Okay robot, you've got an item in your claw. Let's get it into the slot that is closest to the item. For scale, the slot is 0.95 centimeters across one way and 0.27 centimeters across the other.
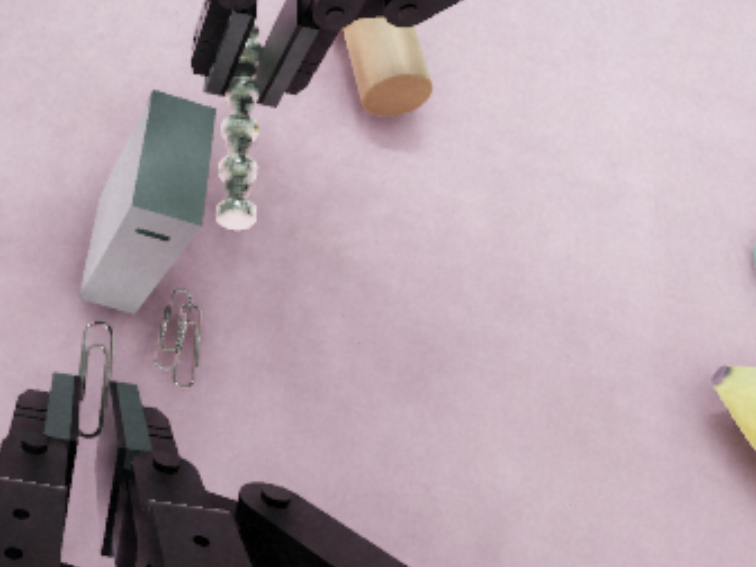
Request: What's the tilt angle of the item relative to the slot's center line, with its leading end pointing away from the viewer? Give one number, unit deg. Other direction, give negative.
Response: 0.7
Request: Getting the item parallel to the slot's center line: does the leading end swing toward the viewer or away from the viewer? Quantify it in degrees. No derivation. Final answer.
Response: Toward, 0.7°
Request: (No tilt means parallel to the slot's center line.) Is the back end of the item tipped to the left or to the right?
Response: right
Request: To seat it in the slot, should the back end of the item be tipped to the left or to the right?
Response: left
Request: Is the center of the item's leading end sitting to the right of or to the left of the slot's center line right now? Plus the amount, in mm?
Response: Left, 9 mm
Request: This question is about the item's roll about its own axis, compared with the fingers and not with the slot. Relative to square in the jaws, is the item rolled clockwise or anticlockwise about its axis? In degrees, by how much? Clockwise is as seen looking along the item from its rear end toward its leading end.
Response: Hard to tell from this view: probably between 23.0° clockwise and 10.0° anticlockwise. I'd look again from closer, or from another side.
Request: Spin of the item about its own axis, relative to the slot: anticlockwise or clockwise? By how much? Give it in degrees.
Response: Unclear from this view: probably between 12.0° clockwise and 21.0° anticlockwise. A closer look or another angle would help.
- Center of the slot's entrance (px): (152, 234)
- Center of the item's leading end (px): (100, 321)
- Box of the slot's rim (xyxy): [135, 228, 170, 241]
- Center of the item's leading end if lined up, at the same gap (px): (137, 328)
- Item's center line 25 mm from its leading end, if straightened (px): (81, 422)
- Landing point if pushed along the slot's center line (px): (118, 228)
